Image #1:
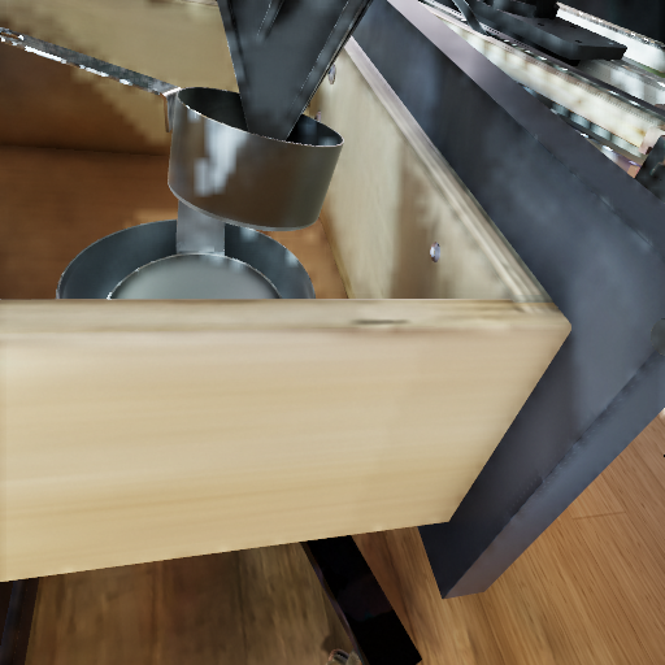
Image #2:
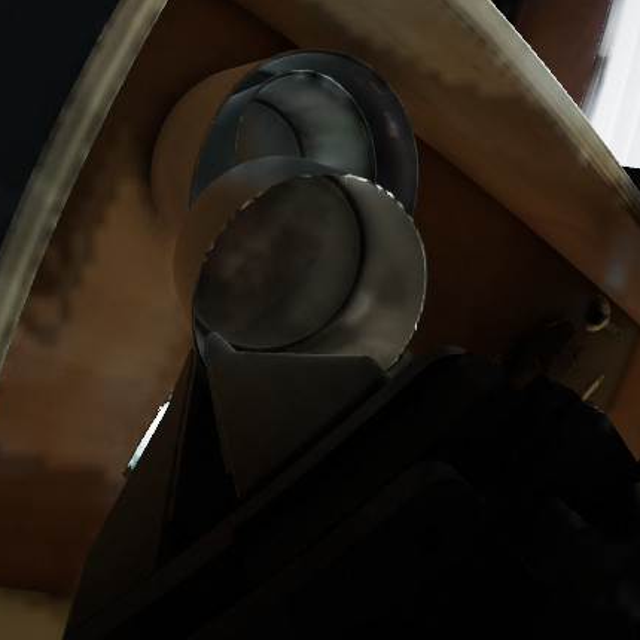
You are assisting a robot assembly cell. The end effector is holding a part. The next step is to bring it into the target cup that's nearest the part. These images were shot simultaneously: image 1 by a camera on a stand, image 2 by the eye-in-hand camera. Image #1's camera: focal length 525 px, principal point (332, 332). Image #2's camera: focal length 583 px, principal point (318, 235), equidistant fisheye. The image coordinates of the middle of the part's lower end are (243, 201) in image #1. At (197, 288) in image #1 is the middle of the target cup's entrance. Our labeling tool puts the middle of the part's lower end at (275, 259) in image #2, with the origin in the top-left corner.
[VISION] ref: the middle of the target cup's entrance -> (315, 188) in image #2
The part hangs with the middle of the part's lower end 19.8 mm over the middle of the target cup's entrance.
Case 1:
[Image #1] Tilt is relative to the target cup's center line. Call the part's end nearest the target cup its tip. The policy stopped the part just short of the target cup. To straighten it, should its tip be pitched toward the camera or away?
Its tip should be pitched away from the camera.

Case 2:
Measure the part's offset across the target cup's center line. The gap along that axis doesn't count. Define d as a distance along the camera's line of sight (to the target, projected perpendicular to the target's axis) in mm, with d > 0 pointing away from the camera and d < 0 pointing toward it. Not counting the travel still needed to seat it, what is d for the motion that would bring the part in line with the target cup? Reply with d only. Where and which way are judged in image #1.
-26

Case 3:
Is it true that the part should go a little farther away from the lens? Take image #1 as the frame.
No

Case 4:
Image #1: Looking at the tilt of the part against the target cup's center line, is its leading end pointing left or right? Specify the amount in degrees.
left, 8 degrees

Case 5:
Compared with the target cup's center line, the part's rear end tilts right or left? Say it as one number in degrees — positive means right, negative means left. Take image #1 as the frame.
+8

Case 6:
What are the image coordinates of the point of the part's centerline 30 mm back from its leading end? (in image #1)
(262, 115)

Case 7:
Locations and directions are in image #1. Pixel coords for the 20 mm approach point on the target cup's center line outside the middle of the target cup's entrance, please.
(198, 239)

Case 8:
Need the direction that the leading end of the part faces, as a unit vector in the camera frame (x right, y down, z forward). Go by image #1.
[-0.30, 0.81, 0.50]

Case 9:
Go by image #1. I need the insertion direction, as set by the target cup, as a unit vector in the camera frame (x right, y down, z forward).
[-0.18, 0.72, 0.67]

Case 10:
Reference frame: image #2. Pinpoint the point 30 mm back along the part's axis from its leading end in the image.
(322, 302)

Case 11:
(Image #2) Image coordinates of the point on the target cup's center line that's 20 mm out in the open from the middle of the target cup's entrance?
(357, 197)

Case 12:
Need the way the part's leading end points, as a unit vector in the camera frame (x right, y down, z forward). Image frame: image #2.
[-0.39, -0.26, 0.88]

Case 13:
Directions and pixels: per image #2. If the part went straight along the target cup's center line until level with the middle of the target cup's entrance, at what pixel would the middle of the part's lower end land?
(238, 243)

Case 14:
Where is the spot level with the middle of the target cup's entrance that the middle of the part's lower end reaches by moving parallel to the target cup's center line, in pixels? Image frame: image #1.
(240, 247)

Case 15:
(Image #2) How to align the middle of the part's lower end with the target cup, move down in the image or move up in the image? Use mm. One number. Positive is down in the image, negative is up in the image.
-22
